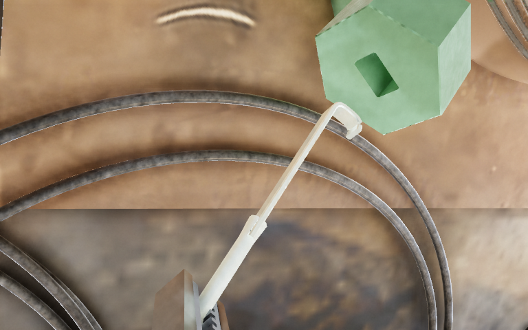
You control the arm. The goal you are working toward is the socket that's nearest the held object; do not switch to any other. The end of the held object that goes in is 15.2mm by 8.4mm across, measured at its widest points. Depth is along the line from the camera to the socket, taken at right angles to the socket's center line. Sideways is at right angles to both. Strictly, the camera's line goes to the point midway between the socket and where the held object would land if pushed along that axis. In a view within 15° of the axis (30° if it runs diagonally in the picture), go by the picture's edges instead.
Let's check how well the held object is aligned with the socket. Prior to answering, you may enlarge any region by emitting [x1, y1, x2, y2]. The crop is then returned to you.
[250, 10, 470, 230]
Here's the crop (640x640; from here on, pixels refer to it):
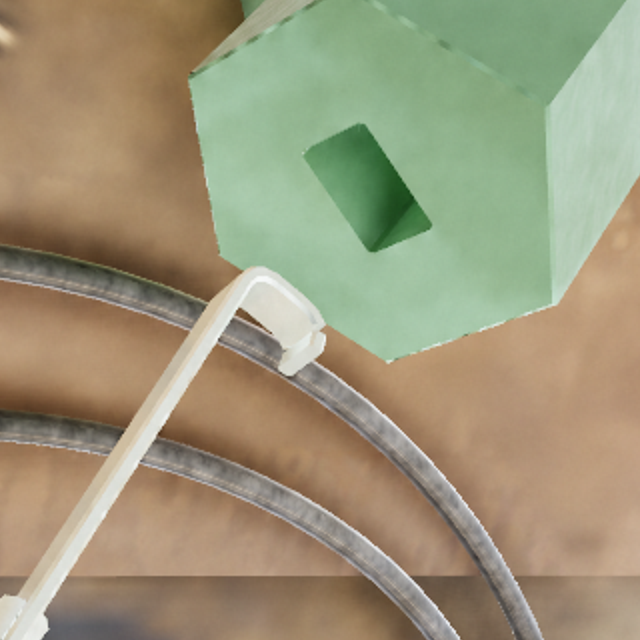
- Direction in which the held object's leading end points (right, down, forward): [0.48, -0.69, 0.55]
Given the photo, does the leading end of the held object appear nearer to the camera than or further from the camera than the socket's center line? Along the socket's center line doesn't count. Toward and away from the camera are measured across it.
Nearer
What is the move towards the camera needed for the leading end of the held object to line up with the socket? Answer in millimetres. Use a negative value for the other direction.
-2.1
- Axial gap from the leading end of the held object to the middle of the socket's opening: 31.8 mm
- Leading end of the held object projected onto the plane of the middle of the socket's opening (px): [377, 183]
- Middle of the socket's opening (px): [366, 189]
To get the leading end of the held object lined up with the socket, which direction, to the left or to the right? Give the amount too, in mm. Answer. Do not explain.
0.6 mm left
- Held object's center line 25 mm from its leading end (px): [204, 425]
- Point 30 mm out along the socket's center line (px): [276, 299]
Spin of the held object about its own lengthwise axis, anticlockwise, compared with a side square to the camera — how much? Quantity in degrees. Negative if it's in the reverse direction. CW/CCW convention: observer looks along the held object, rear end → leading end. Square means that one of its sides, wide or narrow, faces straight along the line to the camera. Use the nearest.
-13
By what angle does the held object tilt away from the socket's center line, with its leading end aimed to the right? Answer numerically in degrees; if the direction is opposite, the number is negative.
-6
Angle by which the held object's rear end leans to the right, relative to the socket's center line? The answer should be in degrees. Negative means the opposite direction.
6
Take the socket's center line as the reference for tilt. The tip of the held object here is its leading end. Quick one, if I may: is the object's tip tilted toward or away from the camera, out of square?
Toward
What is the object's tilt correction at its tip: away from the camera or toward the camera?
The tip needs 3° away from the camera.
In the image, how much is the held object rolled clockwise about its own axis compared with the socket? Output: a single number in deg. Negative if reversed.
-13
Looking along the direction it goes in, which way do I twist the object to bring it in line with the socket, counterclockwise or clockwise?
Twist it 13° clockwise.
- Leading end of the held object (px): [281, 300]
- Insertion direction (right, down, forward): [0.54, -0.60, 0.59]
